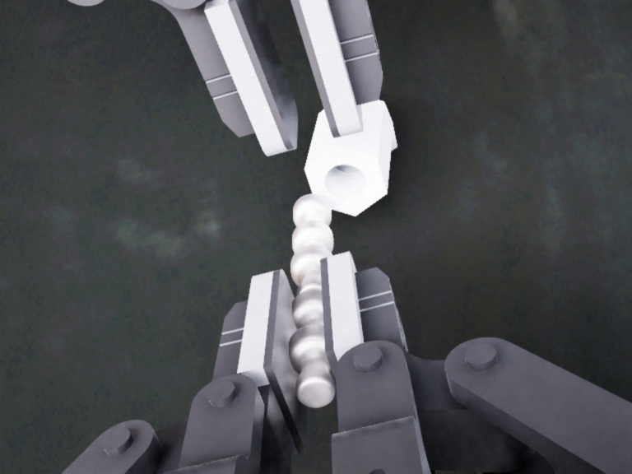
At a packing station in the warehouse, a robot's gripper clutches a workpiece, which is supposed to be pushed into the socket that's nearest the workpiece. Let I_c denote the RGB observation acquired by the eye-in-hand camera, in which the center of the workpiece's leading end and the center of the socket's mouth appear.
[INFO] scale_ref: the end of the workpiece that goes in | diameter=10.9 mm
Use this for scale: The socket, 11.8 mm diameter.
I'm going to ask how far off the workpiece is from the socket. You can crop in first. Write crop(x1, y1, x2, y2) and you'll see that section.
crop(250, 120, 440, 310)
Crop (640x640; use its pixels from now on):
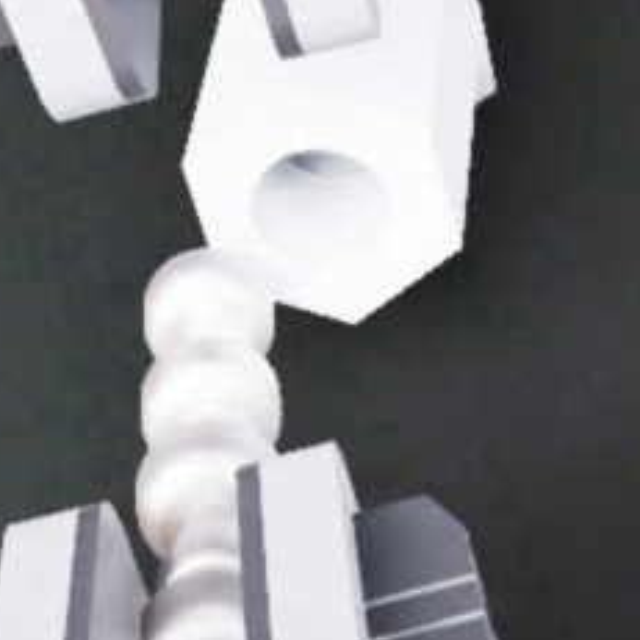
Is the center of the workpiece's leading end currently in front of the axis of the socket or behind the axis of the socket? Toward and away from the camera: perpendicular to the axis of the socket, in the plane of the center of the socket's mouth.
behind
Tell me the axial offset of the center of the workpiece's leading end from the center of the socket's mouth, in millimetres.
2.8
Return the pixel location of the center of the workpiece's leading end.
(208, 304)
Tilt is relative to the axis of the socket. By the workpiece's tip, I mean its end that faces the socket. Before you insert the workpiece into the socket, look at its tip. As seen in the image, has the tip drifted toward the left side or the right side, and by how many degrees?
The left side, 6 degrees
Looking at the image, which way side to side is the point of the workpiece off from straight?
Left
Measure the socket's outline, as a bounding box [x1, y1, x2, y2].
[251, 149, 392, 268]
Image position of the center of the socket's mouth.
(321, 210)
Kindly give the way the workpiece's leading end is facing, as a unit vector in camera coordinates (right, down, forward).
[-0.01, -0.48, 0.88]
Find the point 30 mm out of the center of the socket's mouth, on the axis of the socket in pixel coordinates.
(282, 437)
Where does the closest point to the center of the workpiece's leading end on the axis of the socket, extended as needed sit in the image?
(318, 229)
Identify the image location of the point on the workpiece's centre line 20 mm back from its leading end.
(210, 420)
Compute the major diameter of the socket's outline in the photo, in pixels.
143
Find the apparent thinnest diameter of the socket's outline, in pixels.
118
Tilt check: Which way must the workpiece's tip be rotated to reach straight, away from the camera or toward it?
The tip must be rotated 11° toward the camera.
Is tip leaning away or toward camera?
away
